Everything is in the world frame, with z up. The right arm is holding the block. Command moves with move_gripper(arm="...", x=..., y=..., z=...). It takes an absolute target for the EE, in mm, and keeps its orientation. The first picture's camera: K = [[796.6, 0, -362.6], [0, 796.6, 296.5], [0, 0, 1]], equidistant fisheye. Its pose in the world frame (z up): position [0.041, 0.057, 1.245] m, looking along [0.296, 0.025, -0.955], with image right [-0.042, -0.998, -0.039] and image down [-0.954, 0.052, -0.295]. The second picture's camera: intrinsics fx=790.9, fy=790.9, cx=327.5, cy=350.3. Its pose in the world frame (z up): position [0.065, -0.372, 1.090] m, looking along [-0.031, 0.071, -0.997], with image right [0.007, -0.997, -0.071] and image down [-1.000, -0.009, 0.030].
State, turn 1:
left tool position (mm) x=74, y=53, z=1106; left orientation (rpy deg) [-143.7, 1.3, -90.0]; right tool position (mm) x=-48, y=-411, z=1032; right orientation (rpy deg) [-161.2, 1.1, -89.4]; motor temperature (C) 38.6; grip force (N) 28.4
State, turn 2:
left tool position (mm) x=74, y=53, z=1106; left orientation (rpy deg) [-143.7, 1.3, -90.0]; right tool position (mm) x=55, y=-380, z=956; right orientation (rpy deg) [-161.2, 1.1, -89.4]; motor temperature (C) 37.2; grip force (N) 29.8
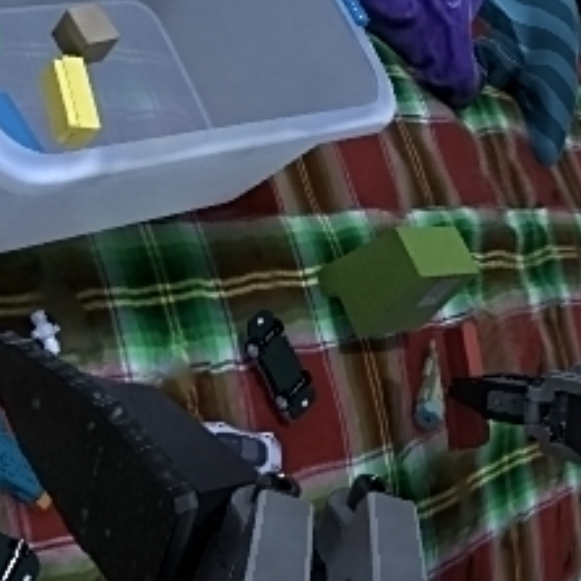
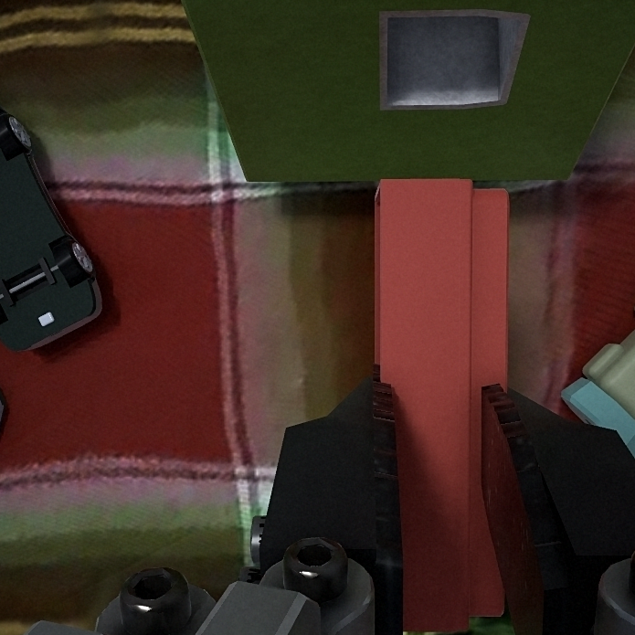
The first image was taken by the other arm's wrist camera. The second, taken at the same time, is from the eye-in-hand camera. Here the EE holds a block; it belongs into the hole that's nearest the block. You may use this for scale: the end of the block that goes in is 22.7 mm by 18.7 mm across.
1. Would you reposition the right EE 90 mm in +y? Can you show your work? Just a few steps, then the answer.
Now at x=55, y=-380, z=956
Move by x=0, y=90, z=0
x: 55 + 0 = 55
y: -380 + 90 = -290
z: 956 + 0 = 956
Answer: move_gripper(arm="right", x=55, y=-290, z=956)
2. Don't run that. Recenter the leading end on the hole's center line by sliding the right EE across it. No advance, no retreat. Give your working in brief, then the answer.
Now at x=55, y=-380, z=956
Move by x=0, y=-2, z=-1
x: 55 + 0 = 55
y: -380 - 2 = -382
z: 956 - 1 = 955
Answer: move_gripper(arm="right", x=55, y=-382, z=955)
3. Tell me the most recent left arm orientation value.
[-143.7, 1.3, -90.0]
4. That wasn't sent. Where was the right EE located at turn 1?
x=-48, y=-411, z=1032
